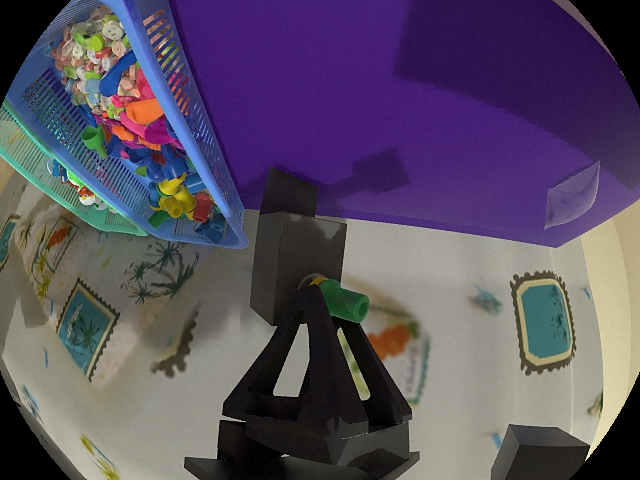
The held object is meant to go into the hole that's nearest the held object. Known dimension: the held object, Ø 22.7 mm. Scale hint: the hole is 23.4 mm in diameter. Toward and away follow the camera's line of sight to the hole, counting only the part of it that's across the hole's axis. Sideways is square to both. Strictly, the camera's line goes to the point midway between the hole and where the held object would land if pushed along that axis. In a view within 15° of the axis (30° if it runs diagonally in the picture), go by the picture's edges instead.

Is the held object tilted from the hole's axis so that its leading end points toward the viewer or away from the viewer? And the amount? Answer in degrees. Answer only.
15° toward
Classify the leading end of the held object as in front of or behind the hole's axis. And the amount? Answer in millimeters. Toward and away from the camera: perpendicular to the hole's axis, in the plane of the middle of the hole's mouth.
6 mm in front
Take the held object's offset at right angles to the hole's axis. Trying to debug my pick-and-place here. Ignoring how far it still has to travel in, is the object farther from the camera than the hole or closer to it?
Closer
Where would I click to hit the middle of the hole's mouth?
[314, 293]
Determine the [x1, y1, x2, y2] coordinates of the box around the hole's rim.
[298, 275, 328, 310]
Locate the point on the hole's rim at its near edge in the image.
[299, 287]
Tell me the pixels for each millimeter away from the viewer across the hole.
1.3
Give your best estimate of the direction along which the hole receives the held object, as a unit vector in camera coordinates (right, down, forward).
[-0.57, -0.04, 0.82]
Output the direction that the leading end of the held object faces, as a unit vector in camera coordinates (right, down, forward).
[-0.75, -0.10, 0.65]
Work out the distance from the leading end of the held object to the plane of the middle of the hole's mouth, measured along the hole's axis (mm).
12
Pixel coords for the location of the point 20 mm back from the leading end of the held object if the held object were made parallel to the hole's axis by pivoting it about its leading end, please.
[338, 303]
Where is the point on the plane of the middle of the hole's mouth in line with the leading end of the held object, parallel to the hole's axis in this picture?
[306, 290]
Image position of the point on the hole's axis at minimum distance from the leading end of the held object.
[324, 297]
